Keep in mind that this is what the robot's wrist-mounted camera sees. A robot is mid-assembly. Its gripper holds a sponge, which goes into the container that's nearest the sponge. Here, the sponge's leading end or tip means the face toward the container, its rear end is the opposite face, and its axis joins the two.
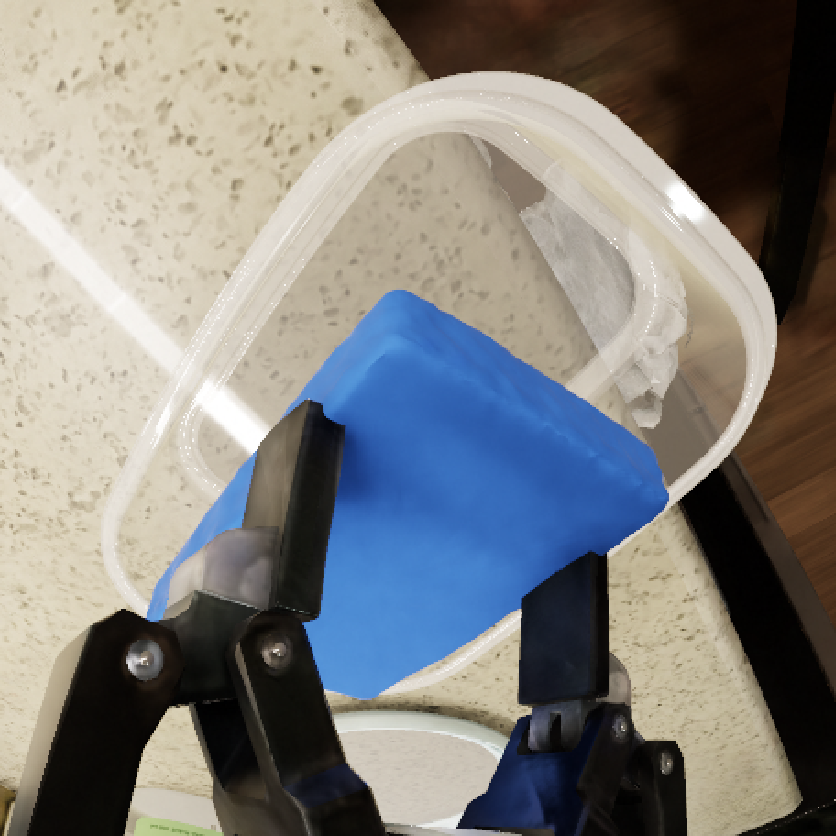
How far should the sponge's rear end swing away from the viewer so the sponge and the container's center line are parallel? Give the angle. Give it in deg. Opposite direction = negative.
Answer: -8
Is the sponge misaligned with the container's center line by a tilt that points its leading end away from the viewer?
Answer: no
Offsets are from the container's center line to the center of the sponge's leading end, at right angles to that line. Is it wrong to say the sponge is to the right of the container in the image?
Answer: Yes
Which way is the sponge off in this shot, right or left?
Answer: It's off to the left.
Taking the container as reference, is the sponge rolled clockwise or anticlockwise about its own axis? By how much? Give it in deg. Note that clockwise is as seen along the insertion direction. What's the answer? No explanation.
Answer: 0 deg
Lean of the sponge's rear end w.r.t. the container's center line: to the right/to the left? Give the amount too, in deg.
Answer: 1 deg right
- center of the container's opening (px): (409, 489)
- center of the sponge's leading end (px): (377, 524)
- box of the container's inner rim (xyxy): [116, 124, 752, 688]
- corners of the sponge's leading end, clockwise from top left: (398, 271), (657, 449), (367, 657), (149, 585)
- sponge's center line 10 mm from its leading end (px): (378, 557)
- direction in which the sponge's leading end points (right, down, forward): [-0.08, -0.77, 0.63]
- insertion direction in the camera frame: [-0.06, -0.68, 0.73]
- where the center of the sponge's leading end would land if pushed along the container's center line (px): (377, 489)
